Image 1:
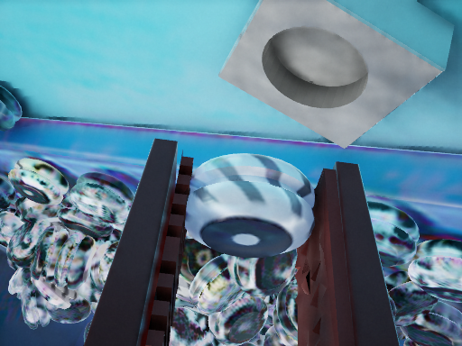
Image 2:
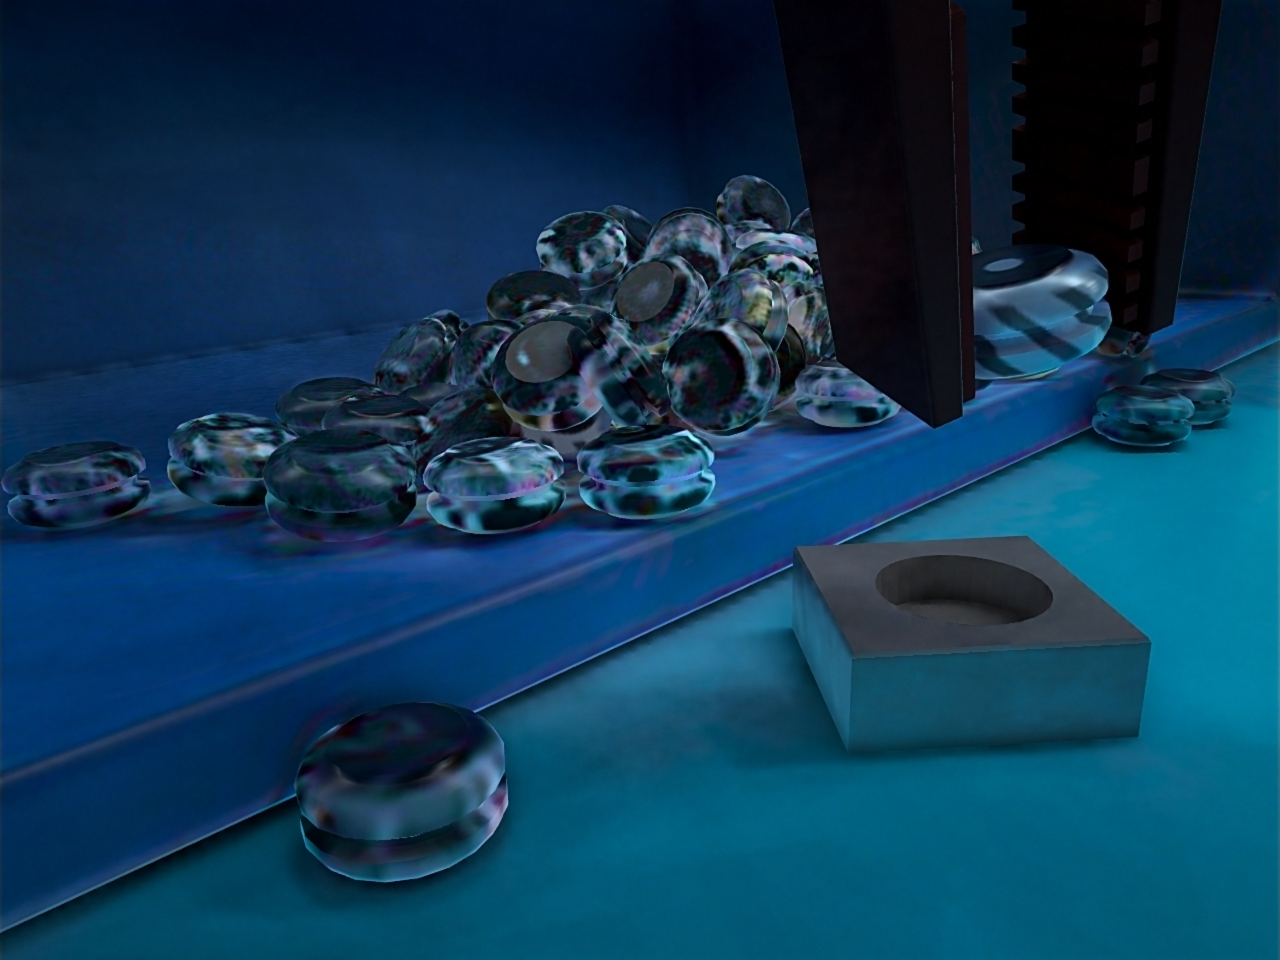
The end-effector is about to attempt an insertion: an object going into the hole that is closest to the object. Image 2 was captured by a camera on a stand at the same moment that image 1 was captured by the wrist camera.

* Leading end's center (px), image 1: x=250, y=178
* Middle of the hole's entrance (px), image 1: x=313, y=70
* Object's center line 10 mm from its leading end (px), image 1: x=246, y=229
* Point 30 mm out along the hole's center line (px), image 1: x=269, y=182
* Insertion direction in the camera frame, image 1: [0.35, -0.79, 0.50]
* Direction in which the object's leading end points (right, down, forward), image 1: [0.09, -0.84, 0.53]
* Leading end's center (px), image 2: x=1014, y=356
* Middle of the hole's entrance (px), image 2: x=961, y=587
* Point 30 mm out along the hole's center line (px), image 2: x=978, y=372
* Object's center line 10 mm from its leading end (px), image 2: x=1005, y=280
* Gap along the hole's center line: 32.3 mm
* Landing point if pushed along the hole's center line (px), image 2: x=994, y=591
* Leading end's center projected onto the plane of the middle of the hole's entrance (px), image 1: x=302, y=56
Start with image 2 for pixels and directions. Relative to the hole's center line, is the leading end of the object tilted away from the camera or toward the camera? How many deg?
Away, 11°
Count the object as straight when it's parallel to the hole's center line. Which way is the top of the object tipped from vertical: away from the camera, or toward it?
toward
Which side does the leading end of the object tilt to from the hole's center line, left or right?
Right
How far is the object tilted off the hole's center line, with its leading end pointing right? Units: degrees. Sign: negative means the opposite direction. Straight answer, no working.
11
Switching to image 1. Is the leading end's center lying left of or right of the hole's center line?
Left
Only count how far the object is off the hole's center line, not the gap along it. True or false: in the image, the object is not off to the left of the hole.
False
